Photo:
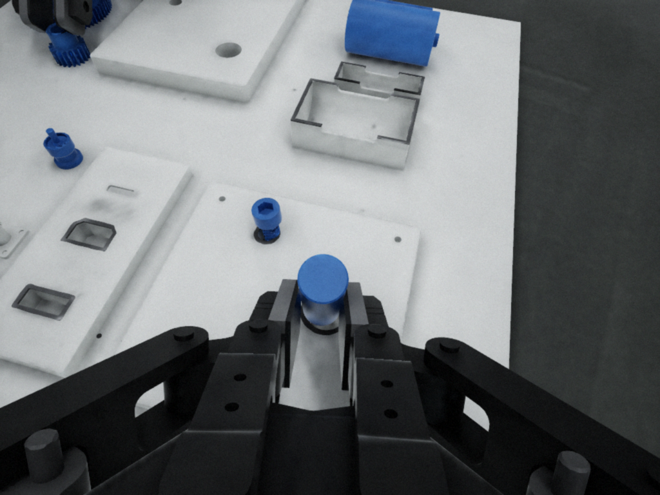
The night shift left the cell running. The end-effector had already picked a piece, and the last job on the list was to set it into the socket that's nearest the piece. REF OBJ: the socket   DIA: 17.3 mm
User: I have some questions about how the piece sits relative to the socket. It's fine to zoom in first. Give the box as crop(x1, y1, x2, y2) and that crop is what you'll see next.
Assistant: crop(210, 190, 390, 370)
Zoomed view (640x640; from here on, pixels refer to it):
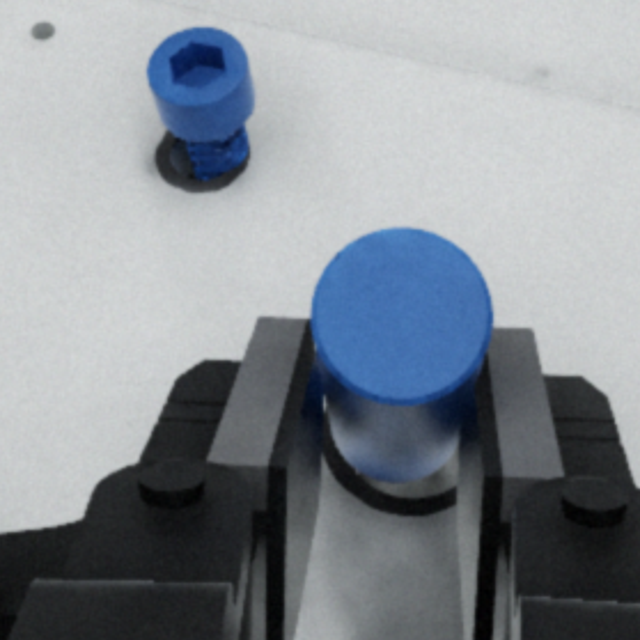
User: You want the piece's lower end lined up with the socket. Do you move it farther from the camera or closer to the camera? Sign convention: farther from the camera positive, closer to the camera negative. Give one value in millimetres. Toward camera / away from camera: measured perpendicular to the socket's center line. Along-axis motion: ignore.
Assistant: 0
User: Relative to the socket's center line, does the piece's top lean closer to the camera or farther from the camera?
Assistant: closer
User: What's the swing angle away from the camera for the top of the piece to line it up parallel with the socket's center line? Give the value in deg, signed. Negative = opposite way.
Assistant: 15
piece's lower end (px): [397, 416]
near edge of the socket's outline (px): [410, 498]
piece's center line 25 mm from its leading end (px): [397, 372]
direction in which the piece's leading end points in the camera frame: [-0.02, 0.31, 0.95]
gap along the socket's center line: 3 mm
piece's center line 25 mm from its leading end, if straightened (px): [399, 314]
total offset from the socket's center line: 2 mm
